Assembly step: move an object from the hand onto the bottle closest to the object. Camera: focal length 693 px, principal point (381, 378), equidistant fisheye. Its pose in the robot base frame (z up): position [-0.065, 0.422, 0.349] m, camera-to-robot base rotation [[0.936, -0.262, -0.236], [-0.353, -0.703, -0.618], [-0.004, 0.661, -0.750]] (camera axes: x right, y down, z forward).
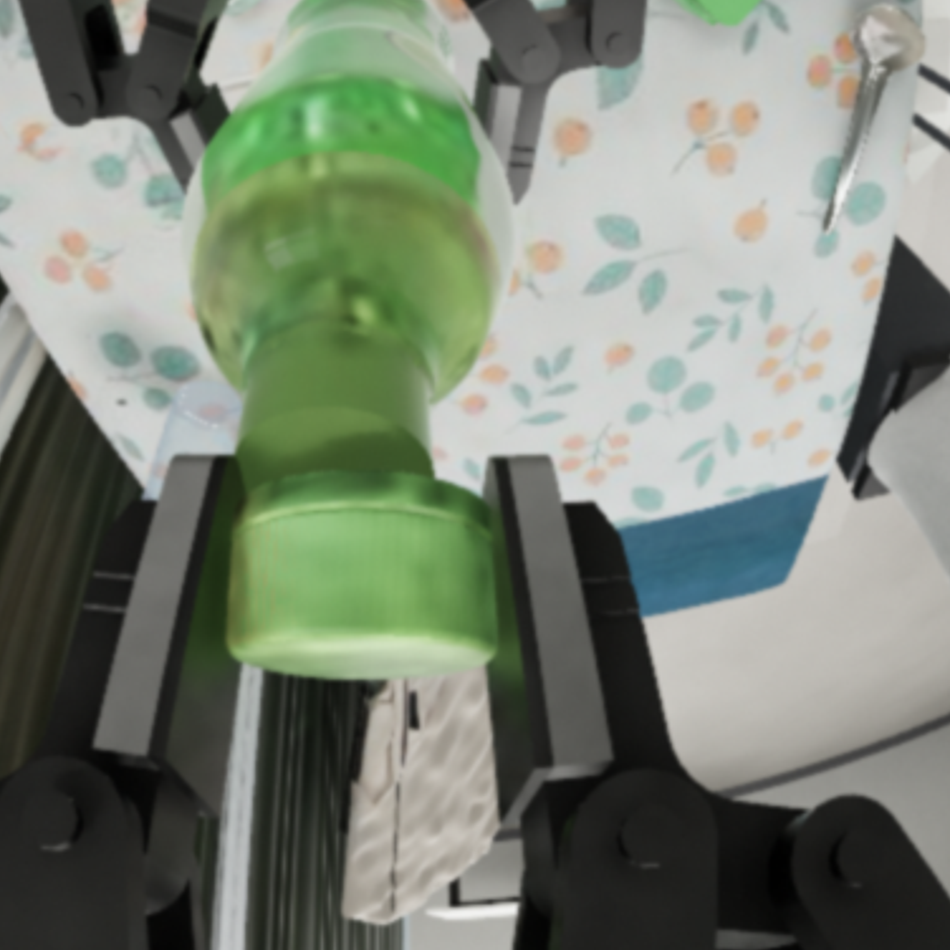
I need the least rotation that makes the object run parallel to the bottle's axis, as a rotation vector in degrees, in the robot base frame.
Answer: [-15, 5, 0]
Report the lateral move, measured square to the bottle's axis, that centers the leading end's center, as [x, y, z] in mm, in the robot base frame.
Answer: [-3.5, 1.8, 0.0]
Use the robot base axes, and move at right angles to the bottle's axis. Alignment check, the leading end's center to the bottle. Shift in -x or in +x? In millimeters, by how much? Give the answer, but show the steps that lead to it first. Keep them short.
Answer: Move right ≈ -3.9 mm, along [0.91, -0.41, 0.00]
Move away from the camera ≈ -0.2 mm, along [-0.41, -0.91, 0.00]
x: -3.9 × 0.91 + -0.2 × -0.41 = -3.5 mm
So: -x, 3.5 mm
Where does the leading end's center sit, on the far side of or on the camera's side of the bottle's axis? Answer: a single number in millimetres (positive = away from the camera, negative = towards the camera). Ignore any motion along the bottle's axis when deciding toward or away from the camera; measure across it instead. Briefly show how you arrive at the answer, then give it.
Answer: Leading end at (363, 522), bottle at (332, 480)
Gap along the axis ≈ 6.1 mm
Pushed straight on, it lands at (364, 483)
Its miss has a component of 0.9 px away from the camera
Scale that way ≈ 5.18 px/mm
Offset = 0.9 / 5.18 = 0.2 mm
So: +0.2
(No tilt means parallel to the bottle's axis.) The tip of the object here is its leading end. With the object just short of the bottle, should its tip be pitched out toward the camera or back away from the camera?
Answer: Back away from the camera
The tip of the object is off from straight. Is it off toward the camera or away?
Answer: toward
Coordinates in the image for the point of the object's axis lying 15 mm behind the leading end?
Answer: (361, 647)
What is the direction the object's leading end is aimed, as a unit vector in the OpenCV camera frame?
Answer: [0.00, -0.84, 0.54]
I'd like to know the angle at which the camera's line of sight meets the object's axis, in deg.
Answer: 69 deg
